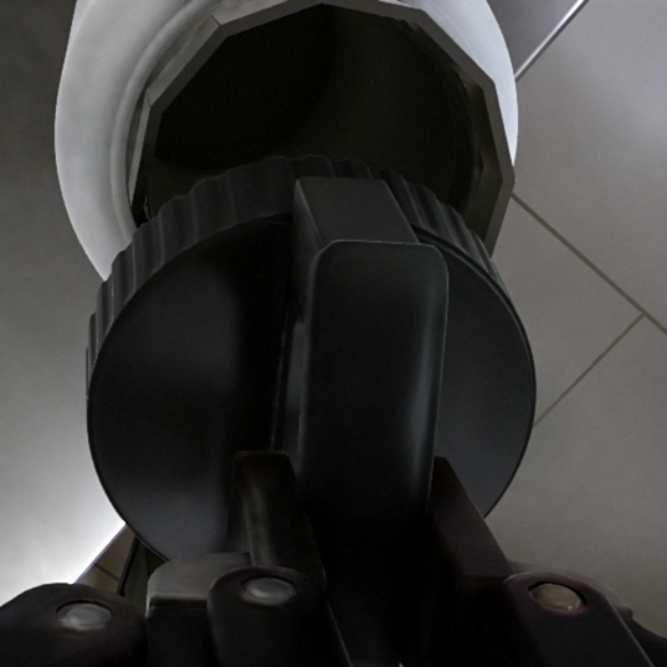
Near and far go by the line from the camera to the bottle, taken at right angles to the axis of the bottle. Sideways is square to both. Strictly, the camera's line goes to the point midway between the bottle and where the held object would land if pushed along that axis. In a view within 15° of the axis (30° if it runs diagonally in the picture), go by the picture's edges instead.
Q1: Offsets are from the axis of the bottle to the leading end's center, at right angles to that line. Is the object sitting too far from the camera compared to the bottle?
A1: Yes

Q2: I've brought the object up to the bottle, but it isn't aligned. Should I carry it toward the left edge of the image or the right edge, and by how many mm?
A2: The right edge, 16.6 mm

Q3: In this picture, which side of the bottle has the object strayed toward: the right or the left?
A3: It has strayed toward the left.

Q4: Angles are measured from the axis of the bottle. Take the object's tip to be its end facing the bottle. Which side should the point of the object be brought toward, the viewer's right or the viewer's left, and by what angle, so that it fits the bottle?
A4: The viewer's left, 5.2°

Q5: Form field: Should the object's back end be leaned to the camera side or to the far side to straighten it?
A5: The back end should be leaned 6.1° to the camera side.
